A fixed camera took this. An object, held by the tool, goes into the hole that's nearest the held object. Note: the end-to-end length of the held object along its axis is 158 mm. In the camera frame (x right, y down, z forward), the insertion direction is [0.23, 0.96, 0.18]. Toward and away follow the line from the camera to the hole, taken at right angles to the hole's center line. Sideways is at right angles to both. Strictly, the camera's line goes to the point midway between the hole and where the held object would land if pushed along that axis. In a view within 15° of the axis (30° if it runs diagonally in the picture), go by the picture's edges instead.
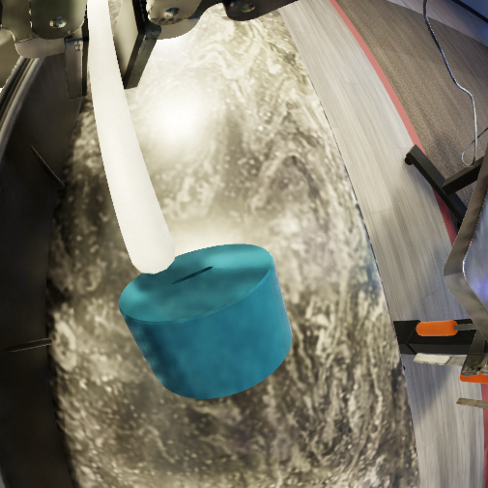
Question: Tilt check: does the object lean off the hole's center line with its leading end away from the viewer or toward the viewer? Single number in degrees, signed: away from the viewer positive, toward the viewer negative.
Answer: -14
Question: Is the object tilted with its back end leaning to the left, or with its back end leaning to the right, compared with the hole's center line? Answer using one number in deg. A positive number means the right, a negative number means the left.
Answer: -3
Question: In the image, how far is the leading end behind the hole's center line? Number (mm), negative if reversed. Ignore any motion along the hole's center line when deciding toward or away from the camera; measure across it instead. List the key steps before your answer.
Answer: Leading end at (160, 271), hole at (193, 275)
Gap along the axis ≈ 5.7 mm
Pushed straight in, it lands at (167, 289)
Its miss has a component of 5.6 px toward the viewer
Scale that way ≈ 1.33 px/mm
Offset = 5.6 / 1.33 = 4.2 mm
So: -4.2
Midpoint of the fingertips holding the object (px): (98, 70)
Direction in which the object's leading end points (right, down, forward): [0.37, 0.93, -0.02]
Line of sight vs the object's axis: 85 degrees
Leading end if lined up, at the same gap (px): (187, 257)
